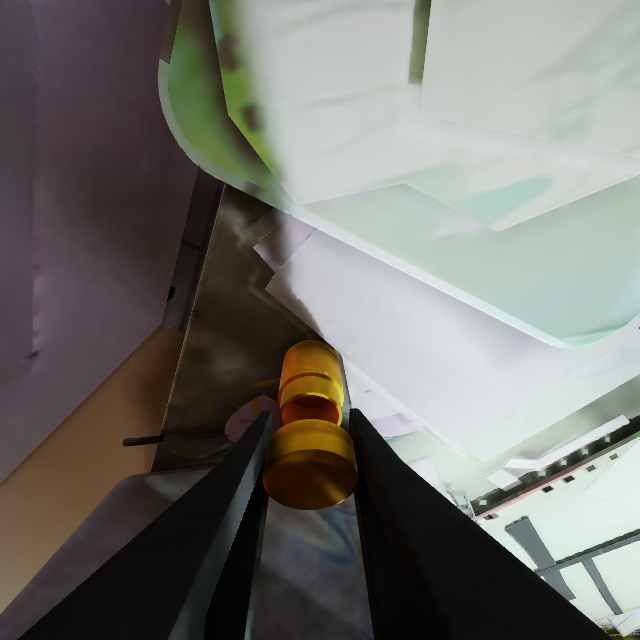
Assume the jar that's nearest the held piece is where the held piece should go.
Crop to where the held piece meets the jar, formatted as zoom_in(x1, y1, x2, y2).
zoom_in(240, 360, 410, 530)
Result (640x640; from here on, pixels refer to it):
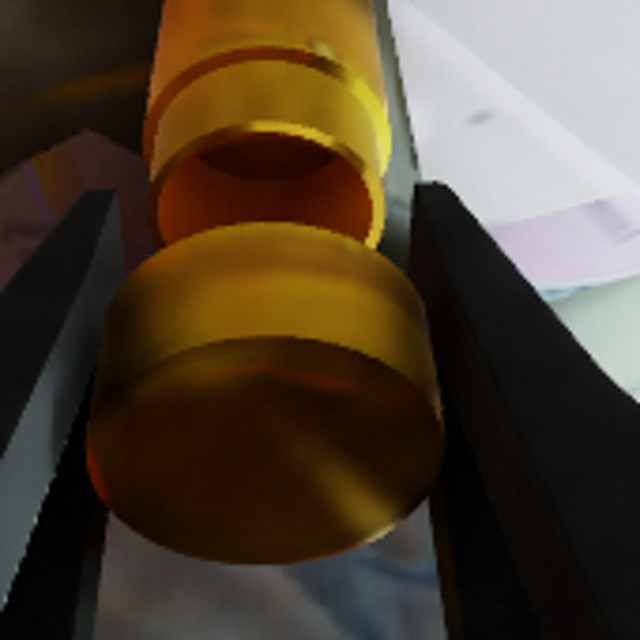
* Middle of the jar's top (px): [265, 215]
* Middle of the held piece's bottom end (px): [266, 342]
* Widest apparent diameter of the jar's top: 238 px
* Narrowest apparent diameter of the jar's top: 178 px
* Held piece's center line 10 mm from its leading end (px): [266, 449]
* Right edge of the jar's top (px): [386, 216]
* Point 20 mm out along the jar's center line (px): [263, 388]
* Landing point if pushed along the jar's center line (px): [267, 198]
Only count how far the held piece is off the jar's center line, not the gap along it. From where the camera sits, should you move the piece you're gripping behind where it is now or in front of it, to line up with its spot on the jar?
Behind
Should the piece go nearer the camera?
No
